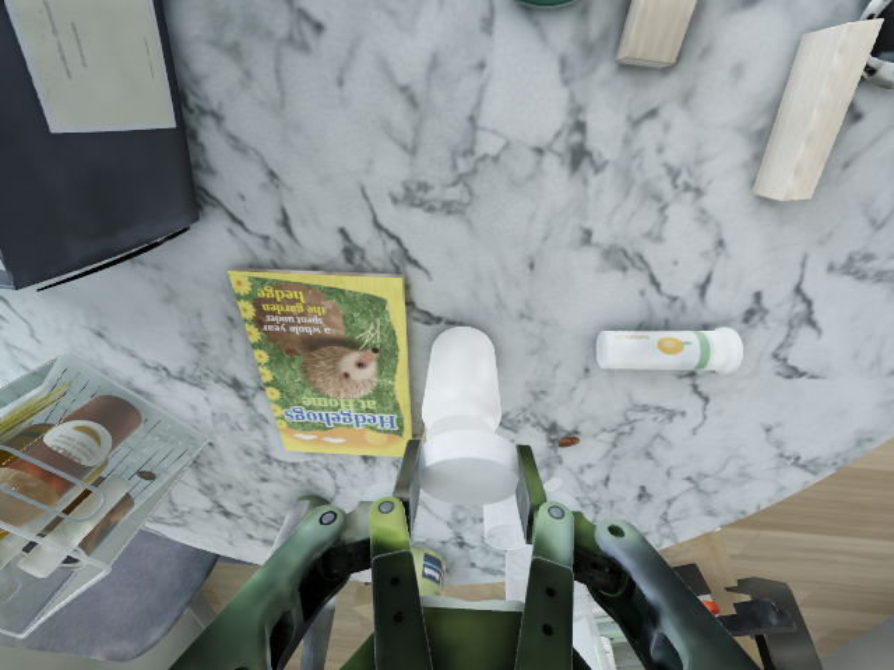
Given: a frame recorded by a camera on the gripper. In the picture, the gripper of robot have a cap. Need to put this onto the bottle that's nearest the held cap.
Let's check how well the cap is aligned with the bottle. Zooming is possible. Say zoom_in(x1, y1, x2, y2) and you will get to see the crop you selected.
zoom_in(410, 280, 650, 520)
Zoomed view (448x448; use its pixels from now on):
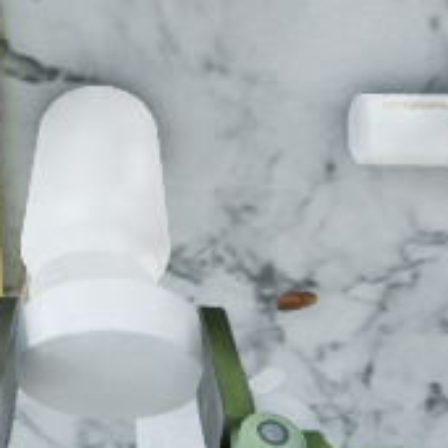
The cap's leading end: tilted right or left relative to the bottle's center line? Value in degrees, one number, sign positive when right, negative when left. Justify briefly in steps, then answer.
Leading end at [109, 330]
10 mm back along its center line: [109, 368]
If it were straight, that would be at [109, 364]
The difference has a component of 0.0 px right
At about 4.13 px/mm, that's 0.0 / 4.13 = 0.0 mm
Its rear end leans asin(0.0 / 10) = 0° that way
=> 0
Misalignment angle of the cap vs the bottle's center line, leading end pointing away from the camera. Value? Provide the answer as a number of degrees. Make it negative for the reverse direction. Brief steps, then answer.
If it were straight, the cap would be seen about 51° from end-on
It's seen about 61° from end-on
Its rear end leans 61 - 51 = 10° away from the camera, so its leading end points towards the camera
=> -10
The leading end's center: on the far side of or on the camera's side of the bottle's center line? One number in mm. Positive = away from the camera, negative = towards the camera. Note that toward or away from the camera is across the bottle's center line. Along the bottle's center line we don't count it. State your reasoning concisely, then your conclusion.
Leading end at [109, 330], bottle at [93, 296]
Gap along the axis ≈ 33.7 mm
Pushed straight on, it lands at [109, 238]
Its miss has a component of 58.3 px towards the camera
Scale that way ≈ 2.32 px/mm
Offset = 58.3 / 2.32 = 25.1 mm
=> -25.1
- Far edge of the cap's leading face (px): [107, 373]
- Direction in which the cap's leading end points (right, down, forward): [0.05, -0.66, 0.75]
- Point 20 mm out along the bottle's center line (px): [92, 348]
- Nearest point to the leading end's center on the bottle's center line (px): [91, 390]
